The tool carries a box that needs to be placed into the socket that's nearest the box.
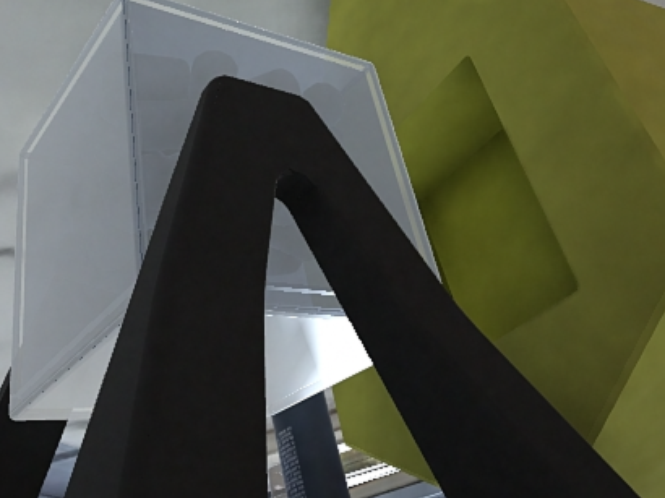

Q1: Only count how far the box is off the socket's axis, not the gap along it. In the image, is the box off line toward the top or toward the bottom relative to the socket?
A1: Toward the bottom

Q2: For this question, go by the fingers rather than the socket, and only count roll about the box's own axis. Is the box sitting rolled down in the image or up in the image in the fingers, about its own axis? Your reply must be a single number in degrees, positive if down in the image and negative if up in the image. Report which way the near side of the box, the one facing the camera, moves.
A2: -0.8

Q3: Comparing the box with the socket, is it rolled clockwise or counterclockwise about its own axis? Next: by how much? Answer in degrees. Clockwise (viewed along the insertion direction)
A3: 3.6 degrees clockwise

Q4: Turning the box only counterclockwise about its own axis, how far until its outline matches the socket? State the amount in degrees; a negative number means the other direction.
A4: 3.6

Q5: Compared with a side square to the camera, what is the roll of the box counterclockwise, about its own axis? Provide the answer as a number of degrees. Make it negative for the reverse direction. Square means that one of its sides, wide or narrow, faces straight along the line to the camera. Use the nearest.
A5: 29.7

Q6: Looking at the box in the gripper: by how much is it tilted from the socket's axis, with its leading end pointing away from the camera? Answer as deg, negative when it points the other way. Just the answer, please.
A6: 5.1

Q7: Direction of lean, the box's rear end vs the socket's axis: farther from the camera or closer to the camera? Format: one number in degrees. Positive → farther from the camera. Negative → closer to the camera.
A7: -5.1

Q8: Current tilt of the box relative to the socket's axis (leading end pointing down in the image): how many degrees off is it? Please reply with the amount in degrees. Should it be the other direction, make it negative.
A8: 1.9
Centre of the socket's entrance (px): (431, 229)
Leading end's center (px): (323, 242)
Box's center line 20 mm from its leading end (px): (217, 228)
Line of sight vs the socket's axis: 49.1 degrees
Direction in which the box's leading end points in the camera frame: [0.84, 0.19, 0.51]
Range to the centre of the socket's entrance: 13.2 cm
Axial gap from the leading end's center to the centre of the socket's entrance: 22.0 mm
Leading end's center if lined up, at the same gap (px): (326, 217)
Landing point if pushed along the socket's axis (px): (428, 252)
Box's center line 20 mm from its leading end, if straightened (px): (211, 231)
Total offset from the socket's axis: 4.0 mm
